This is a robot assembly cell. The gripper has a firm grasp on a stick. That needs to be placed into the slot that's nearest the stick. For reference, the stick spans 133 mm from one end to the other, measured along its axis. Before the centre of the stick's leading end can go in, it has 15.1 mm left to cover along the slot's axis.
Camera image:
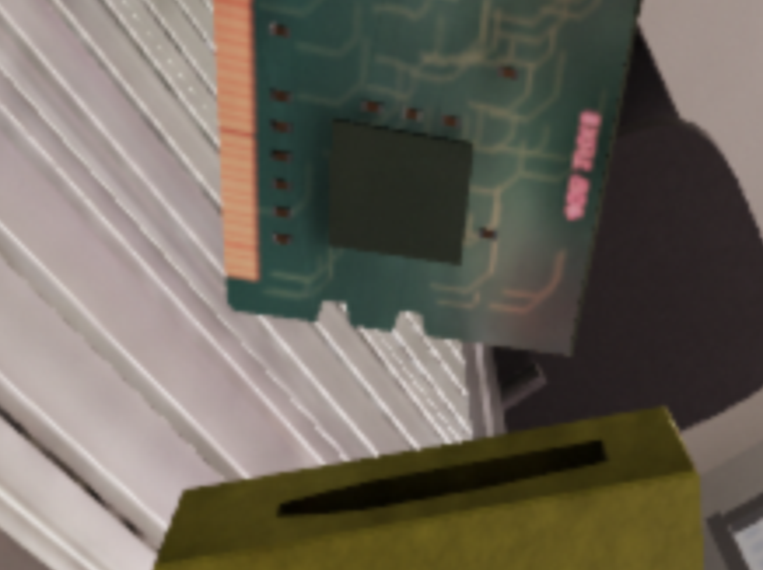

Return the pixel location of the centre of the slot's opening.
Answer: (442,481)

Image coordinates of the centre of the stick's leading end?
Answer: (406,331)

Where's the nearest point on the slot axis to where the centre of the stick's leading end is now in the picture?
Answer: (407,334)

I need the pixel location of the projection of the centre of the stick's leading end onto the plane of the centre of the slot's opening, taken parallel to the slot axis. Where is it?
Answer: (441,478)

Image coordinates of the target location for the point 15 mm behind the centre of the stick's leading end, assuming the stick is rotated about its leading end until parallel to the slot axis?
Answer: (362,148)

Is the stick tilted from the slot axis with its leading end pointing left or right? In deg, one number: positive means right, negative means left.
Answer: -18
